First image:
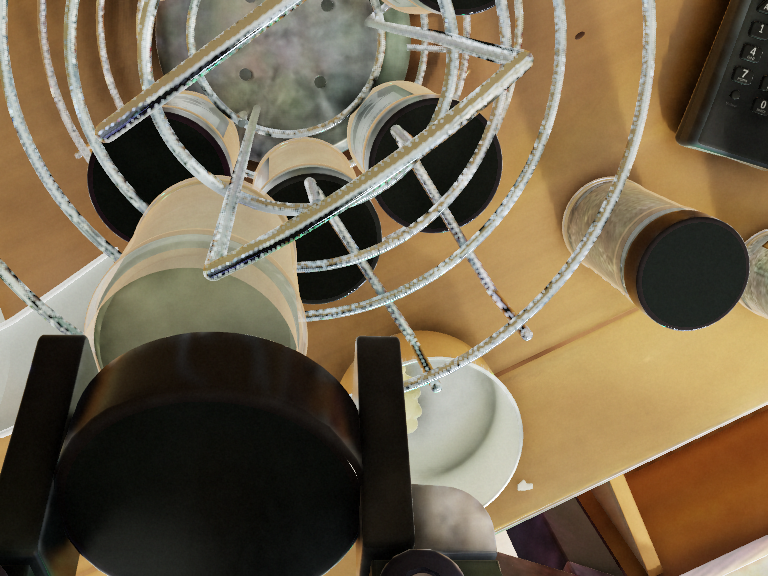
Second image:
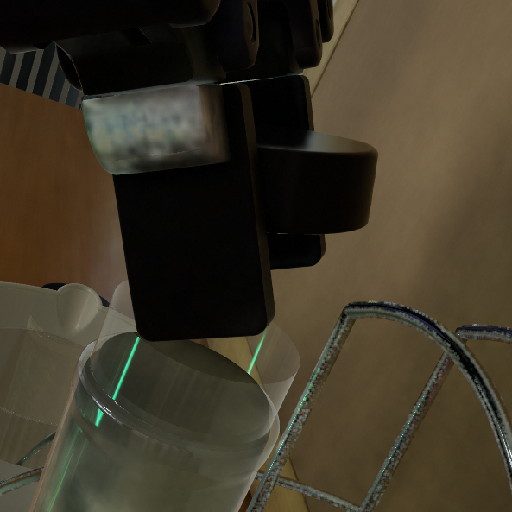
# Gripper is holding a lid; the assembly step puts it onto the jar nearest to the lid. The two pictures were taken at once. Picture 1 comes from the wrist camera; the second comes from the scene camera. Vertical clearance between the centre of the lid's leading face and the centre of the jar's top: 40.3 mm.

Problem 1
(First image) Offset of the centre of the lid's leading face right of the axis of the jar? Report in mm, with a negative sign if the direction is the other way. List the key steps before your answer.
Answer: Leading end at (221, 446), jar at (196, 346)
Gap along the axis ≈ 40.3 mm
Pushed straight on, it lands at (231, 351)
Its miss has a component of 35.3 px right
Scale that way ≈ 5.13 px/mm
Offset = 35.3 / 5.13 = 6.9 mm
Final answer: 6.9

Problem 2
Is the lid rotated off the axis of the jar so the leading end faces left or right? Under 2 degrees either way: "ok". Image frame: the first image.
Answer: ok

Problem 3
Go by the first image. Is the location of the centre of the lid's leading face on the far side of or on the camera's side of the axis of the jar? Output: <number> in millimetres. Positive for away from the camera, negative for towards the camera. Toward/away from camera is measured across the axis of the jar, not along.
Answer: 0.0

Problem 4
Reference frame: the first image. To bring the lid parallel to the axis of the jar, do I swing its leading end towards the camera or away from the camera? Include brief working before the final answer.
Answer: If it were straight, the lid would be seen about 27° from end-on
It's seen about 44° from end-on
Its tail end leans 44 - 27 = 17° away from the camera, so its leading end points towards the camera
Final answer: Away
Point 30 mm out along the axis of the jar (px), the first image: (182, 412)
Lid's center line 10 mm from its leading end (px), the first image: (214, 494)
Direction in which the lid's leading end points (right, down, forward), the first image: [-0.06, -0.55, 0.83]
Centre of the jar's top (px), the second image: (186, 379)
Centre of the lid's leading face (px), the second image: (243, 206)
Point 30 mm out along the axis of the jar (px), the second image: (239, 250)
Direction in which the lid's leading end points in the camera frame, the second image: [-0.11, 0.93, 0.35]
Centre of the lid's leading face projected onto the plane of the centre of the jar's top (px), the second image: (170, 389)

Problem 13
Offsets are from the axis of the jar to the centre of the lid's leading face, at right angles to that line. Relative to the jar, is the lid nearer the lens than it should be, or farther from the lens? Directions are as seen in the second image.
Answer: Nearer

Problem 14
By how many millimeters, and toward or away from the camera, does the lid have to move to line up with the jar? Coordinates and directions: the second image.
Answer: 6.5 mm away from the camera.
